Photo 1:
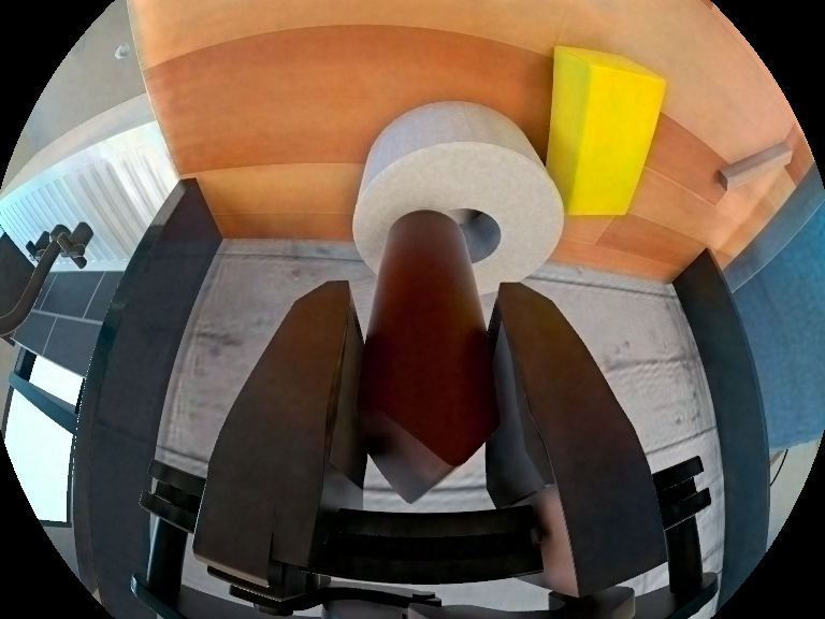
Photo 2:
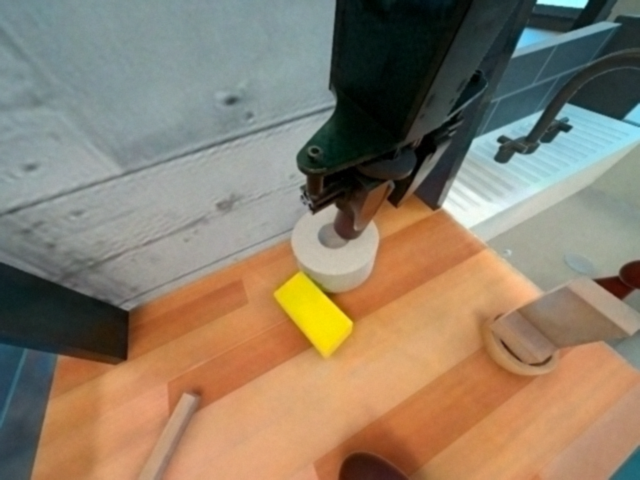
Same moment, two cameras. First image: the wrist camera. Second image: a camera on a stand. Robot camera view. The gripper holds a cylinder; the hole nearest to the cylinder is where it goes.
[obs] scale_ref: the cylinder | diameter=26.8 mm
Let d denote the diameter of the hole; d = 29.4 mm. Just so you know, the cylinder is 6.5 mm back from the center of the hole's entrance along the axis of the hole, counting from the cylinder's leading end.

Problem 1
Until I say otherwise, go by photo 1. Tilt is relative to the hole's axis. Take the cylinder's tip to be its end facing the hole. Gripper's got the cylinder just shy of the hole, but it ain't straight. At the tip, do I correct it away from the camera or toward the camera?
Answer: Toward
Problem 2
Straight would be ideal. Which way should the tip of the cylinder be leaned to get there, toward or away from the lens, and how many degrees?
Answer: Toward the lens, 17°
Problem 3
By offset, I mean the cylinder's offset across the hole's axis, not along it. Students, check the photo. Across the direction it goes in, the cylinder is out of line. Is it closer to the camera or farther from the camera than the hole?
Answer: Closer
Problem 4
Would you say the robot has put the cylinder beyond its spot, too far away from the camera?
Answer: No
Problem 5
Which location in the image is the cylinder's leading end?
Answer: [425, 245]
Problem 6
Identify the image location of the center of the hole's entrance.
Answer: [461, 239]
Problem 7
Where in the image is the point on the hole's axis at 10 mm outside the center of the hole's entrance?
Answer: [463, 260]
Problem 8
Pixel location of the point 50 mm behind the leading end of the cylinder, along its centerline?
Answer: [427, 368]
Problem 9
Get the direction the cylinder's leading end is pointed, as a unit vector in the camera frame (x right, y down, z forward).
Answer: [0.02, -0.67, 0.74]
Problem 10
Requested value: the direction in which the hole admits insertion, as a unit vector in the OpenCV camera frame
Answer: [0.01, -0.86, 0.52]
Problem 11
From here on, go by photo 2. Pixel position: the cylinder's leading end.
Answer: [348, 225]
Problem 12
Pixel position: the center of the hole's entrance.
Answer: [334, 235]
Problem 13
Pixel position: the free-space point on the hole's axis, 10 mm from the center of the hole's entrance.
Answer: [333, 228]
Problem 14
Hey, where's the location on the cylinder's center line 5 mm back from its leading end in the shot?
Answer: [349, 223]
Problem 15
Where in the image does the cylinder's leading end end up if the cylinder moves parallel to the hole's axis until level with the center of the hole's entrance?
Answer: [348, 230]
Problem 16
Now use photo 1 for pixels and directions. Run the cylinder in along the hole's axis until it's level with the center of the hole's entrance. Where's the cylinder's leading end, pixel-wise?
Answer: [424, 232]
